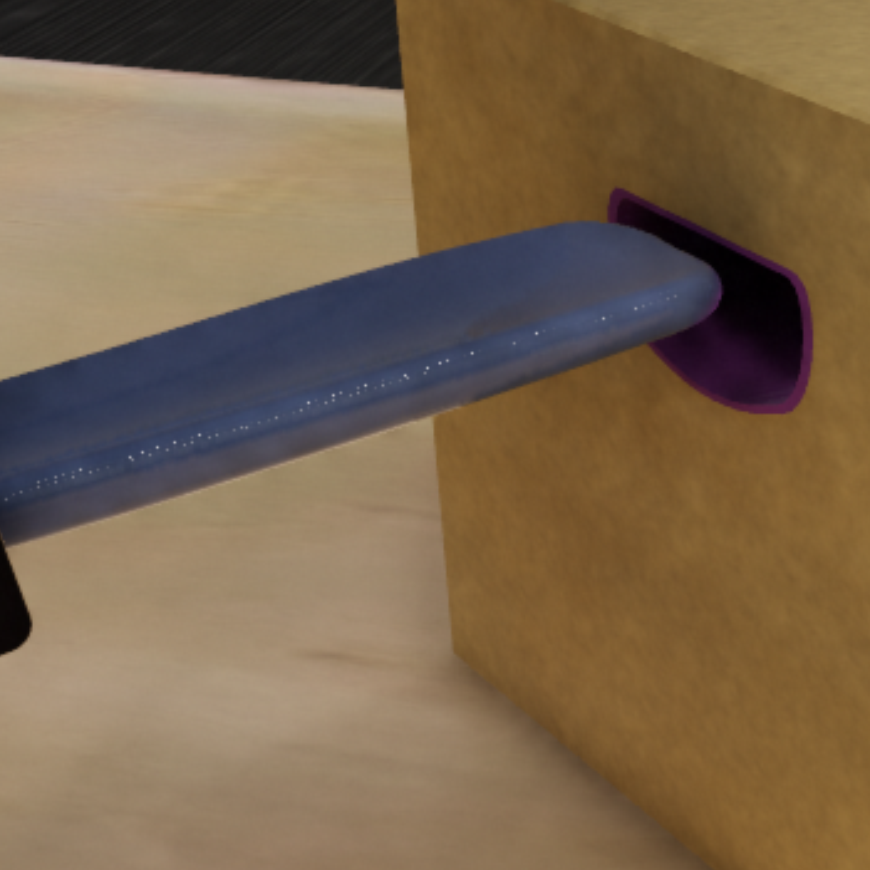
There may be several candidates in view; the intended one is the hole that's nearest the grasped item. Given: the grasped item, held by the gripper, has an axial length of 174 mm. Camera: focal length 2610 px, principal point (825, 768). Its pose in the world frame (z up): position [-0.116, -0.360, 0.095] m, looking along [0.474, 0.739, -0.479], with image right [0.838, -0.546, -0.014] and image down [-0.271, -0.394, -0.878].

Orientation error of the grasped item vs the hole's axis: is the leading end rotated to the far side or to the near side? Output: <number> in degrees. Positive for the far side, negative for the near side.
-3

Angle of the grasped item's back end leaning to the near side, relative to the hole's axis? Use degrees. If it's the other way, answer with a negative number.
-3

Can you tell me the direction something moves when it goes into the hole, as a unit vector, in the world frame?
[1.00, 0.00, 0.00]

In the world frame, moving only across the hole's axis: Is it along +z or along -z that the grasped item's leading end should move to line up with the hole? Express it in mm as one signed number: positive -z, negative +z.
4.0

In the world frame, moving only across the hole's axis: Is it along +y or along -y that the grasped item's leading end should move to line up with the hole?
+y

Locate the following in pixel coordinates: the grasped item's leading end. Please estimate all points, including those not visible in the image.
(690, 264)

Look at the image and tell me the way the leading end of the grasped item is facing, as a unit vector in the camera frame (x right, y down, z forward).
[0.84, -0.35, 0.42]

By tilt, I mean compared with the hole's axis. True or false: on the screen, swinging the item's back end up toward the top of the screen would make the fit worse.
False

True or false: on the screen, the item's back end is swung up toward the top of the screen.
False

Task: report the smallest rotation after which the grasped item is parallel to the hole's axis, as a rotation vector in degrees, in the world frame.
[0, 5, 1]

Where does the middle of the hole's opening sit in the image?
(705, 314)

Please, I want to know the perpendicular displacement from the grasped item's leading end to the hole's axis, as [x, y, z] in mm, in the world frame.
[0.0, 1.1, -4.0]

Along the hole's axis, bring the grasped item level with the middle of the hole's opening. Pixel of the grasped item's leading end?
(711, 259)

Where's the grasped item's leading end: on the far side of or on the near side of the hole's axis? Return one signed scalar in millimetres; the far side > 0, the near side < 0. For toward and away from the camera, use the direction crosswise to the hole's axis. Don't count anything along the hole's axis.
-2.4

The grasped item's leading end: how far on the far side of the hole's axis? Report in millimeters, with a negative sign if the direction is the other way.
-2.4
